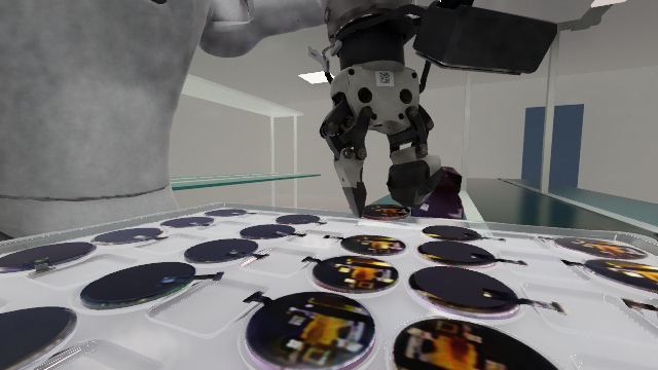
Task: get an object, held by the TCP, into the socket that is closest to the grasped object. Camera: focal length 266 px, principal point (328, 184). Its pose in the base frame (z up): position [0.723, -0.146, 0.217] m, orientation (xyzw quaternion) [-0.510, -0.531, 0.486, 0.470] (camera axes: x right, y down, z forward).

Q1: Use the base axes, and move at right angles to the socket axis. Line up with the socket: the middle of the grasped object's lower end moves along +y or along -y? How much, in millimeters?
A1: 1.3 mm +y
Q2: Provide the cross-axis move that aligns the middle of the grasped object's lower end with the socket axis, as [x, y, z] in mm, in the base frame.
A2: [4.1, 1.3, 0.0]
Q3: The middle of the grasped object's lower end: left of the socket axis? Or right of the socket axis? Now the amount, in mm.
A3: 2.0 mm left
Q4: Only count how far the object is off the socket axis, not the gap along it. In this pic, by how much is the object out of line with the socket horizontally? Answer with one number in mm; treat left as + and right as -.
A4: +2.0 mm
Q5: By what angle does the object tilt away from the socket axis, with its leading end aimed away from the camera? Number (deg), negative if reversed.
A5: +5
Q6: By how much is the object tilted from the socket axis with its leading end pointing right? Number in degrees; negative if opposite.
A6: +1
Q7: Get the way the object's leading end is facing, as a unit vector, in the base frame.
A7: [-0.08, 0.04, -1.00]
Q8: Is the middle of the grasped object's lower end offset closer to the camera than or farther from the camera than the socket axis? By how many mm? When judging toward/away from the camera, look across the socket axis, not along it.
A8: Can't tell exactly from this view: probably between 9.0 mm closer and 7.0 mm farther. I'd look again from closer, or from another side.
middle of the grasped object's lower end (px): (384, 213)
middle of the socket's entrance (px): (386, 227)
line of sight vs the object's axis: 74°
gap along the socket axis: 11.8 mm
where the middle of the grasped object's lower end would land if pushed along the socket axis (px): (383, 226)
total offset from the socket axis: 4.3 mm
